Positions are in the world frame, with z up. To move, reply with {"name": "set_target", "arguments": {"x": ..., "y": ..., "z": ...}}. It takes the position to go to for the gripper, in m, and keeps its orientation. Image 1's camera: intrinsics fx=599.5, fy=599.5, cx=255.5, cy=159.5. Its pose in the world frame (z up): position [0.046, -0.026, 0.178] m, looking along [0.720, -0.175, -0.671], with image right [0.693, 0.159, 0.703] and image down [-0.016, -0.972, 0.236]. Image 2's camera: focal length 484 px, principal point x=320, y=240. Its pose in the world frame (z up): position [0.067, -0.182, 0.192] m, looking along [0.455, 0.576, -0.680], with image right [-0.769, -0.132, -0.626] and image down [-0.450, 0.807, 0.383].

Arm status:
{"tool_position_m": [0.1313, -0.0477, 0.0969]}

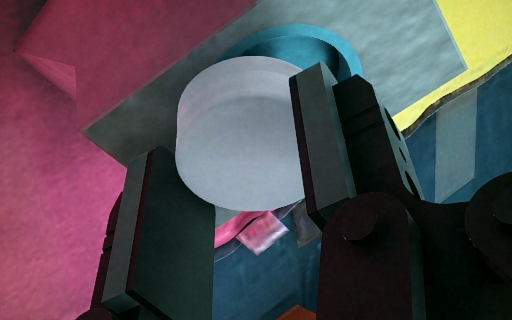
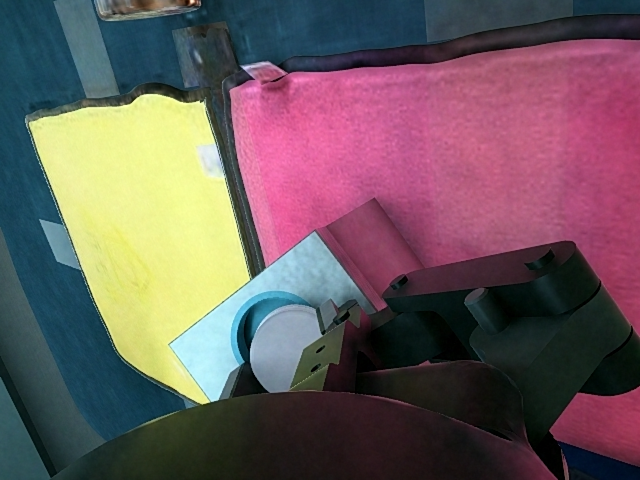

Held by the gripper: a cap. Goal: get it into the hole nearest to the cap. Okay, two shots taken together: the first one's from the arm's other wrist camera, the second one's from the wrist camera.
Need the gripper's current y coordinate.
-0.0477
